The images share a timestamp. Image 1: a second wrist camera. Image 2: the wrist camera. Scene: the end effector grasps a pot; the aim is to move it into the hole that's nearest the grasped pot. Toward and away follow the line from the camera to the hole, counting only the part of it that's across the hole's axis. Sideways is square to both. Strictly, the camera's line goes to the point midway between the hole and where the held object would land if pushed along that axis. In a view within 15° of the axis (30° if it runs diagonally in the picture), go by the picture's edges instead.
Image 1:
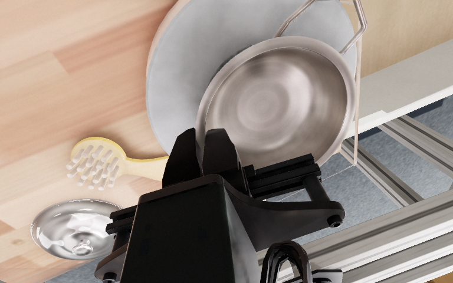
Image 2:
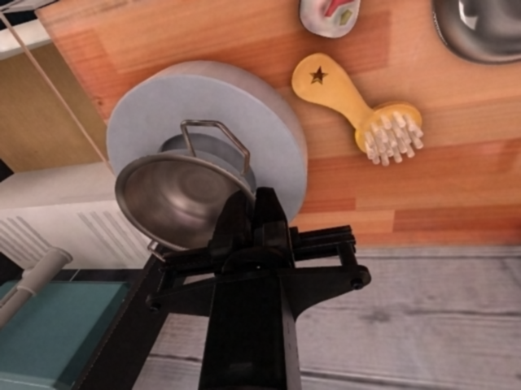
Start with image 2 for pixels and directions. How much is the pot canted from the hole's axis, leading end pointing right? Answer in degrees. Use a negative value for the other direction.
-4
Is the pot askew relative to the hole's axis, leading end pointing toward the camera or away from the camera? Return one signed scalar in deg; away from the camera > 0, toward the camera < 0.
-2
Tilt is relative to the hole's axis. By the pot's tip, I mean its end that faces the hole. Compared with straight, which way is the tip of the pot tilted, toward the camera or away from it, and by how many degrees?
Toward the camera, 2°
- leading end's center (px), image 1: [262, 106]
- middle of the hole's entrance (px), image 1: [259, 102]
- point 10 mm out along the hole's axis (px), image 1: [264, 108]
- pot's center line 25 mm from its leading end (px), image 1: [276, 123]
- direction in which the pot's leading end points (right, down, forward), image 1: [-0.21, -0.51, 0.84]
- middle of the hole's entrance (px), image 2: [205, 181]
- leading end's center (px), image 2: [202, 185]
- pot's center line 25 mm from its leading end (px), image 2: [192, 210]
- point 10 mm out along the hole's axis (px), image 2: [200, 189]
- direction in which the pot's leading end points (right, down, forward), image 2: [0.11, -0.69, 0.72]
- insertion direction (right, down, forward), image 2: [0.16, -0.63, 0.76]
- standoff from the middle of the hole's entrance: 6.0 mm
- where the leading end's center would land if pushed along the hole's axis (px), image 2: [205, 180]
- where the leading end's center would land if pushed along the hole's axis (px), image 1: [259, 102]
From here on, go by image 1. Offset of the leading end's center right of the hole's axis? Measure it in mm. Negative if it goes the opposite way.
-0.6
